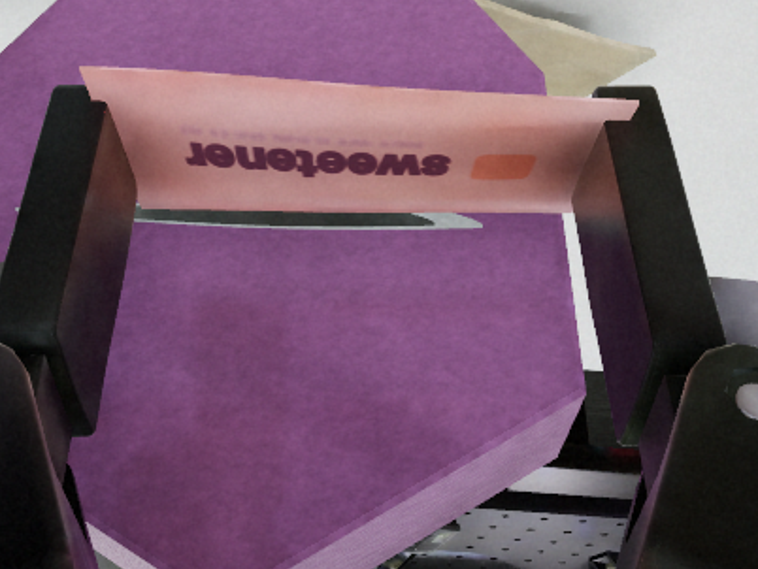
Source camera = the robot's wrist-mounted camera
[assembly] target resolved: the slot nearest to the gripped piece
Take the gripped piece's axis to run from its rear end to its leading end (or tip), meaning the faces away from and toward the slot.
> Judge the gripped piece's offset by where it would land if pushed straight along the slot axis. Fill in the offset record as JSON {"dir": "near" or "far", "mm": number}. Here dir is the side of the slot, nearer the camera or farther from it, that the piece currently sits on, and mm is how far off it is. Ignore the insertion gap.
{"dir": "near", "mm": 17.1}
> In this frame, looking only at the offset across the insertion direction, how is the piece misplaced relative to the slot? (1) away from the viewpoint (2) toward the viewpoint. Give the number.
2
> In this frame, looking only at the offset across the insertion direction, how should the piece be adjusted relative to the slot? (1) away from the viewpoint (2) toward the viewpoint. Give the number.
1
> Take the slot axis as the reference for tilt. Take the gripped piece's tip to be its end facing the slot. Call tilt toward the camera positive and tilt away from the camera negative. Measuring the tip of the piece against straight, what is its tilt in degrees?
-5°
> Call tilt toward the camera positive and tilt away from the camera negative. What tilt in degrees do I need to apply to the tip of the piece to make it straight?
+5°
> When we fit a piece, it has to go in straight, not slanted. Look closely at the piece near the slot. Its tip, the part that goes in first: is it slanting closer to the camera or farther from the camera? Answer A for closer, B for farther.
B
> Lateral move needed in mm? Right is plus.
-16.7 mm
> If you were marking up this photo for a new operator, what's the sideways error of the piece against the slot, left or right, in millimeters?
Right, 16.7 mm
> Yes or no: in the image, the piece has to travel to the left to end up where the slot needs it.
Yes
